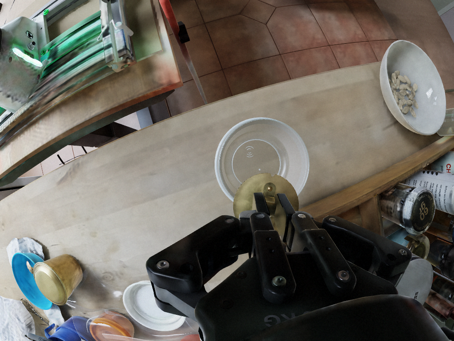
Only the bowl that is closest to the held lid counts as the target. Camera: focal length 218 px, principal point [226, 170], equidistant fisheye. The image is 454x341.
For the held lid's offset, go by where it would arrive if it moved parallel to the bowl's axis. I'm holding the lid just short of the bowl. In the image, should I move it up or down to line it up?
up

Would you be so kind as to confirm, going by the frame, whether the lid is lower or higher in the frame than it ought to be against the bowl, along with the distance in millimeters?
Lower, 36.9 mm

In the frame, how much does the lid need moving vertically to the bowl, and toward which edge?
36.9 mm, toward the top edge

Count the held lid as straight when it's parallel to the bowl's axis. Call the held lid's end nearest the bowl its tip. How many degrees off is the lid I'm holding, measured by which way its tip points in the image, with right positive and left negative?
6°

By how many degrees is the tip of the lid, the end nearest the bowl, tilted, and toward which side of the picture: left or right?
6° to the right

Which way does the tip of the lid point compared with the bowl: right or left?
Right

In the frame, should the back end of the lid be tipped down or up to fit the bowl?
down

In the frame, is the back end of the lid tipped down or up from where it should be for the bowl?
up

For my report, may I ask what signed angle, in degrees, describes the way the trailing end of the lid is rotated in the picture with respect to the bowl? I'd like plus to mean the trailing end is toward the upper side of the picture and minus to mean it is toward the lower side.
+6°
